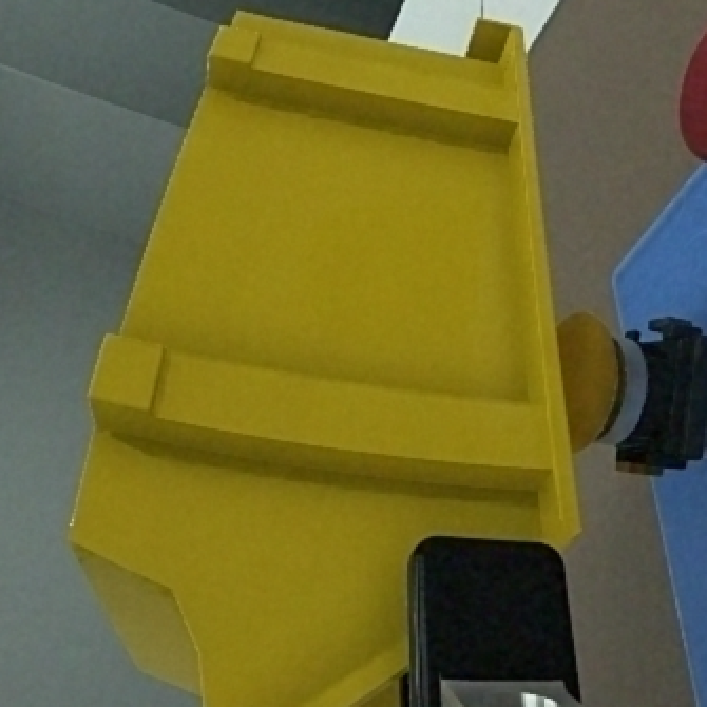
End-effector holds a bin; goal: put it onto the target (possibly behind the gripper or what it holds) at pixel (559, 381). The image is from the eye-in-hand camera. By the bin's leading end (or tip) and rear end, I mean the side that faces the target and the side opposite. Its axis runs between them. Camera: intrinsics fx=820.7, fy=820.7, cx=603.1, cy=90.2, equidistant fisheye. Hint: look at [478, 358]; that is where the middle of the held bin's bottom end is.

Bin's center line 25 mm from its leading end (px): [380, 345]
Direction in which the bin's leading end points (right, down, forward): [0.93, 0.20, 0.31]
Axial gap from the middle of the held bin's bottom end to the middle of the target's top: 24 mm
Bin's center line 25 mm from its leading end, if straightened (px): [383, 338]
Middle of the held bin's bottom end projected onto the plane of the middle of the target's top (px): [563, 375]
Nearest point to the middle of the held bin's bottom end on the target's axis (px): [474, 365]

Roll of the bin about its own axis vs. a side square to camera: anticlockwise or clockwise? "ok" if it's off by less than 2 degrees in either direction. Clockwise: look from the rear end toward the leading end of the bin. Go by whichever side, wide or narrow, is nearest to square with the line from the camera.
Anticlockwise

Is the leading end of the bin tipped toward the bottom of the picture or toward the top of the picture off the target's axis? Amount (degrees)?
4 degrees up

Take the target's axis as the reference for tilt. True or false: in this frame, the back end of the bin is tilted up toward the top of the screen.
False

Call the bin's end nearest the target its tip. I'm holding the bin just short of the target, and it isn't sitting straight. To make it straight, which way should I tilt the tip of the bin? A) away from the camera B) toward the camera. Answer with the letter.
A
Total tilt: 9 degrees
